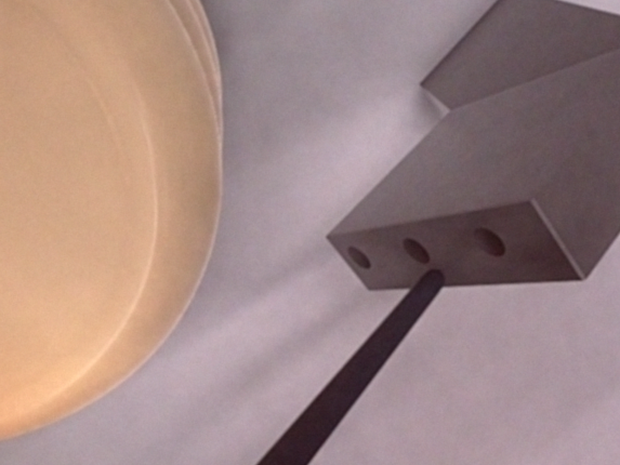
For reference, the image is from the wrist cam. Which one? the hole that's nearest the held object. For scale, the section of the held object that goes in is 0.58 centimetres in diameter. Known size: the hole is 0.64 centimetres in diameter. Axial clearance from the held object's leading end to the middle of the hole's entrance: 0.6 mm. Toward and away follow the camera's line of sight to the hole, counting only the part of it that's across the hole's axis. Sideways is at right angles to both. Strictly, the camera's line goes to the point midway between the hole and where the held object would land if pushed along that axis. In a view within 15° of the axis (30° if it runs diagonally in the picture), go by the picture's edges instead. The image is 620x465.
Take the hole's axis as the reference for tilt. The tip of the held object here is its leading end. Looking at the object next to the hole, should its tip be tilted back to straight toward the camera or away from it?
Its tip should be tilted back toward the camera.
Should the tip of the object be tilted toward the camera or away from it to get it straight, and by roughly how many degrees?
Toward the camera, 7°
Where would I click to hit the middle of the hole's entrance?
(416, 251)
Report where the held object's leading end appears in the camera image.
(439, 273)
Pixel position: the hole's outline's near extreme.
(421, 244)
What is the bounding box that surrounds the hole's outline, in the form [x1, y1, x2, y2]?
[402, 238, 429, 263]
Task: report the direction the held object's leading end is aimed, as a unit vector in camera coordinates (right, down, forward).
[0.54, -0.65, 0.54]
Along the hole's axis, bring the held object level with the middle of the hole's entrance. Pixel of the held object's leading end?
(441, 271)
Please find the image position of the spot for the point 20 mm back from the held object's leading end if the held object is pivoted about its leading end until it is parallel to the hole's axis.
(375, 348)
